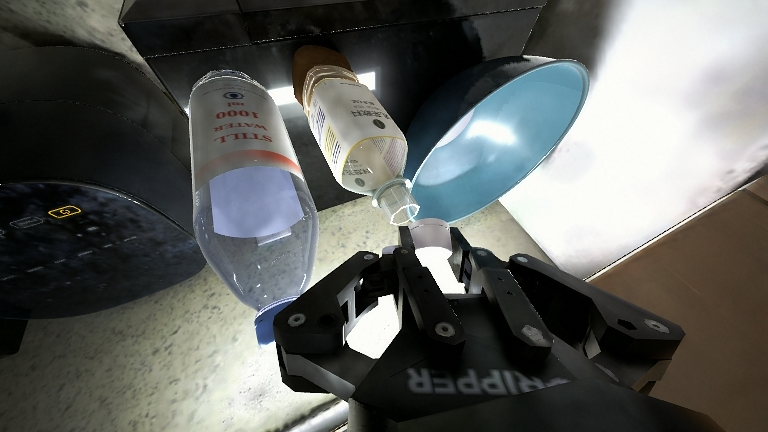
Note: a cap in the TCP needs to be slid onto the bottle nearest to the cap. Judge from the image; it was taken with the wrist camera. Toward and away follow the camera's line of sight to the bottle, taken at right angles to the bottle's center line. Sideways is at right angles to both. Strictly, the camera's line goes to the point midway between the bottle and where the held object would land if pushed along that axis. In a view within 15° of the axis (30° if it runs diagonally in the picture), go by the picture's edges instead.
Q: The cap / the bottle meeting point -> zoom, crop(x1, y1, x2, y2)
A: crop(370, 170, 480, 280)
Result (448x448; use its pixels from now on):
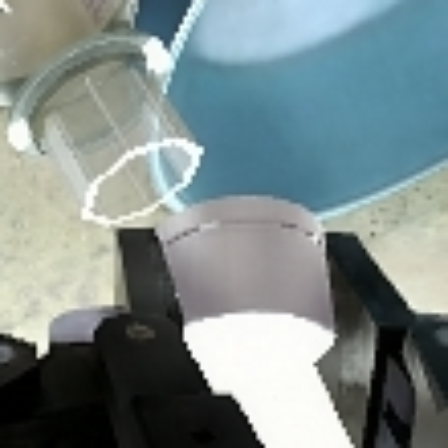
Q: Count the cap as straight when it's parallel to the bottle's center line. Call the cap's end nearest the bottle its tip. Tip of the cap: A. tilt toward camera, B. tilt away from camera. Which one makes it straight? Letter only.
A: A
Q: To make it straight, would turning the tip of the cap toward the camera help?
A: Yes
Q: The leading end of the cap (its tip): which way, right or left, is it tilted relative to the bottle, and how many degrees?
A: Right, 24°
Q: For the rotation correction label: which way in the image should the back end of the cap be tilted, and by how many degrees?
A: Right, 24°
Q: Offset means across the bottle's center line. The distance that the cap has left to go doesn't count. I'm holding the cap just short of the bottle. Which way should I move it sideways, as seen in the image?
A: Left.
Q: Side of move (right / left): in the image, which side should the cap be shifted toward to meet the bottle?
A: Left
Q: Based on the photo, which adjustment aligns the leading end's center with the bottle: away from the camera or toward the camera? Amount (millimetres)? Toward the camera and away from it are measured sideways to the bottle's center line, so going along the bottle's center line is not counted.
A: toward, 6.6 mm
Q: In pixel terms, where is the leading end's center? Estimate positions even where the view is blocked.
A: [235, 240]
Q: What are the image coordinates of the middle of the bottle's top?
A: [141, 183]
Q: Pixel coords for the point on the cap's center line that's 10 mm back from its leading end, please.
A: [240, 292]
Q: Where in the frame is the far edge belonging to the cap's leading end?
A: [250, 277]
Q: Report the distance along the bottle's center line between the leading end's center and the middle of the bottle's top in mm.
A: 15.5 mm
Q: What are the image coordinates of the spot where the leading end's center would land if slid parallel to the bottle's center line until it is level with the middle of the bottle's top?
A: [191, 171]
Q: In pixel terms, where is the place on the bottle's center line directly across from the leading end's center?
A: [185, 254]
